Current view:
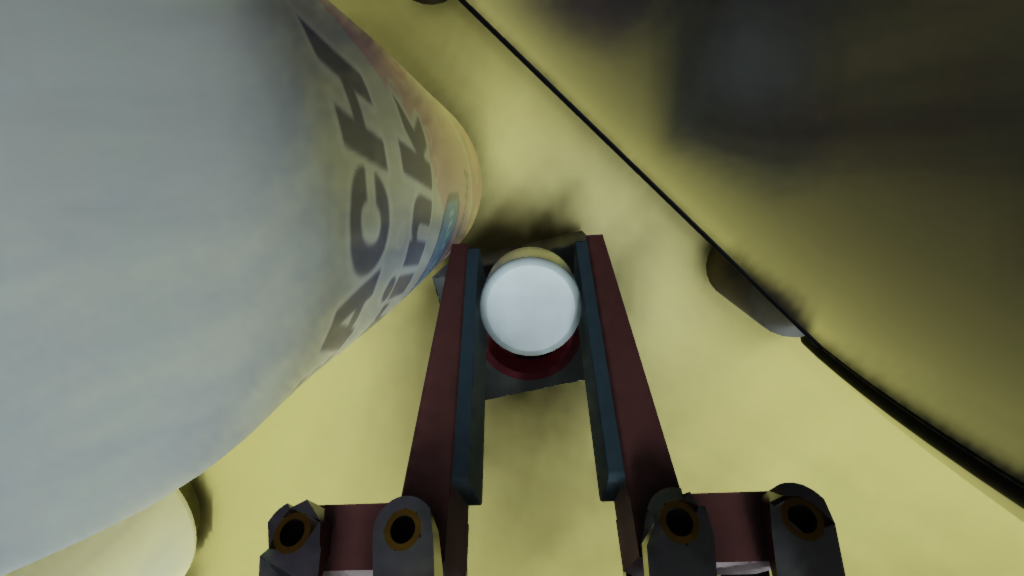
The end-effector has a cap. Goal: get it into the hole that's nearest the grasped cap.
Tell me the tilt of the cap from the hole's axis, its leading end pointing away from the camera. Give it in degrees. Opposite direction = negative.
2
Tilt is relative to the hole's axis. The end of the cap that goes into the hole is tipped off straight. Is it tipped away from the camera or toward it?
away
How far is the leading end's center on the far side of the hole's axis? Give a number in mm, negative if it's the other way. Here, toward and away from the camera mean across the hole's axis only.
-18.4
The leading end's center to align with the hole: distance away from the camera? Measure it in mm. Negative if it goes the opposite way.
18.4
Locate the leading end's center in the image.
(530, 291)
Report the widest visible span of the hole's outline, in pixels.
90 px
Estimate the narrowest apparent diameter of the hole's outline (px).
85 px
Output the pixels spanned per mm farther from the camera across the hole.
2.8
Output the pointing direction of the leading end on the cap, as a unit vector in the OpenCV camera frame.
[0.04, -0.20, 0.98]
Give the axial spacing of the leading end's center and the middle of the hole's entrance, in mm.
17.5 mm
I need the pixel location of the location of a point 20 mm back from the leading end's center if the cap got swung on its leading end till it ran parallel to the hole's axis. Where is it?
(529, 311)
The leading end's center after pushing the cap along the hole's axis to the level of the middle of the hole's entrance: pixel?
(531, 278)
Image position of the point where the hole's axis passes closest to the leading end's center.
(527, 350)
